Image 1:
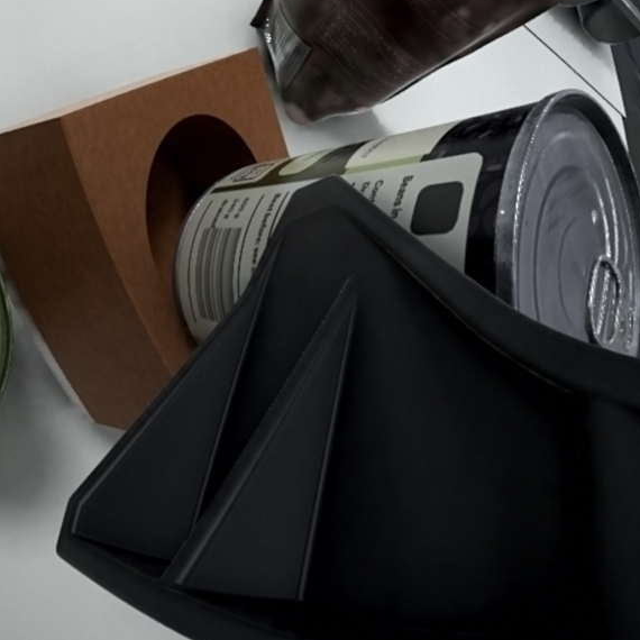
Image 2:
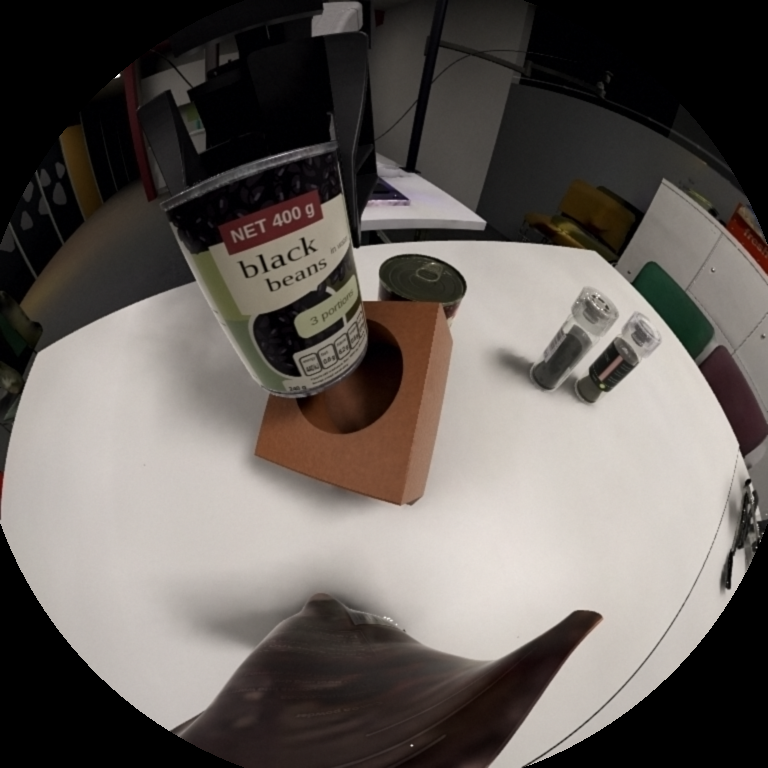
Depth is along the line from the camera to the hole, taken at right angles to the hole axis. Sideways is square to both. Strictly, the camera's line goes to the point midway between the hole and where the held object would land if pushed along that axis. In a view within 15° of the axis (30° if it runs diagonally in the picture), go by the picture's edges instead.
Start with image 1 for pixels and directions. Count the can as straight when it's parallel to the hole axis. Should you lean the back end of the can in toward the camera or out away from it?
away
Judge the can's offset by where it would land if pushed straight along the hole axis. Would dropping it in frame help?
No
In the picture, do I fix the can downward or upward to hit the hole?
Fix it upward in the picture.
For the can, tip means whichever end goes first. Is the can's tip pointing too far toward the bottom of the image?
No
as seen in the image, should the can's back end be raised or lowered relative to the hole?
it should be raised.
